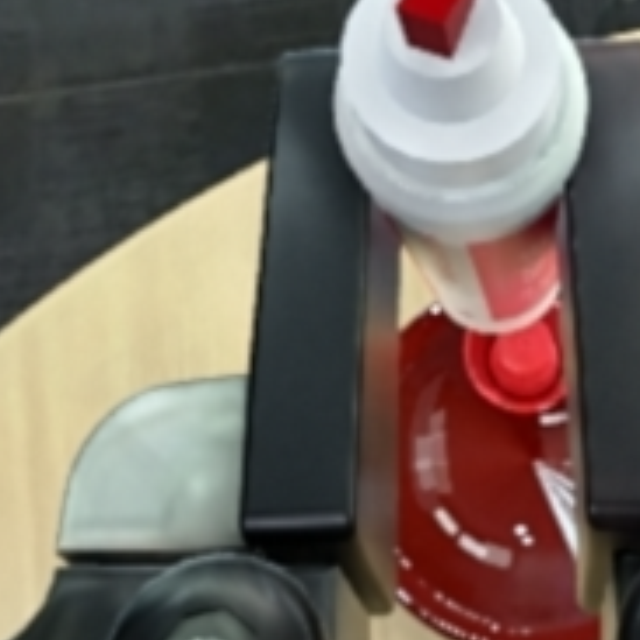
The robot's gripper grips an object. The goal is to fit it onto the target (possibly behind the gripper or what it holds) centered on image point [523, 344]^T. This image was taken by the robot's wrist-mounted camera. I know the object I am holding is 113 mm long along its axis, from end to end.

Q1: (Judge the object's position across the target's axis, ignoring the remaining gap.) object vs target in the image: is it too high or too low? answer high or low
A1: high
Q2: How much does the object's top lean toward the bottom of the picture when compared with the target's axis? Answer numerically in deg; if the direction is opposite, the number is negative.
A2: 6
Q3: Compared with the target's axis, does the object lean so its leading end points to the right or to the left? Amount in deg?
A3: 0°
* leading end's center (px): [495, 265]
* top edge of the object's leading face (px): [495, 199]
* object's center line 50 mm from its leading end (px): [481, 201]
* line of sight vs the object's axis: 7°
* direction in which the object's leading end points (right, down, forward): [0.05, 0.20, 0.98]
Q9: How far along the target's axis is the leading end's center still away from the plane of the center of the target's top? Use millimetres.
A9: Unclear when looking along the axis: roughly 17 to 37 mm. A look from the side would help.
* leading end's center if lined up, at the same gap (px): [522, 309]
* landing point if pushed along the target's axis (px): [500, 305]
